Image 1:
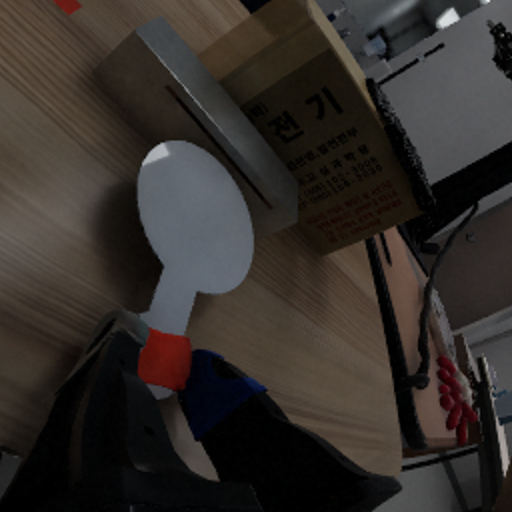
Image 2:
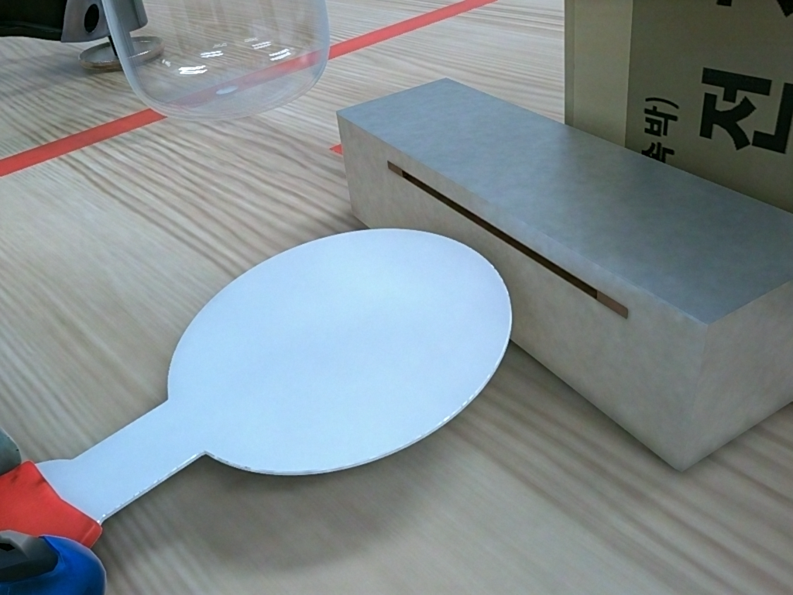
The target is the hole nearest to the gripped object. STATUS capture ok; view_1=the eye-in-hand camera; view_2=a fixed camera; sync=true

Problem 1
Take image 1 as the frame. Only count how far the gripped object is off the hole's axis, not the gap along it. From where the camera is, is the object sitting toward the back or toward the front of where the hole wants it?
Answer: back
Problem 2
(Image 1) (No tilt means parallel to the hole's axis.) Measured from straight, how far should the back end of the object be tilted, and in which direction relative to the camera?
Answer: 9°, toward the camera
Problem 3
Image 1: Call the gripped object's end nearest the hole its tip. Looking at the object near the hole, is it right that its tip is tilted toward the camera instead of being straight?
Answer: Yes
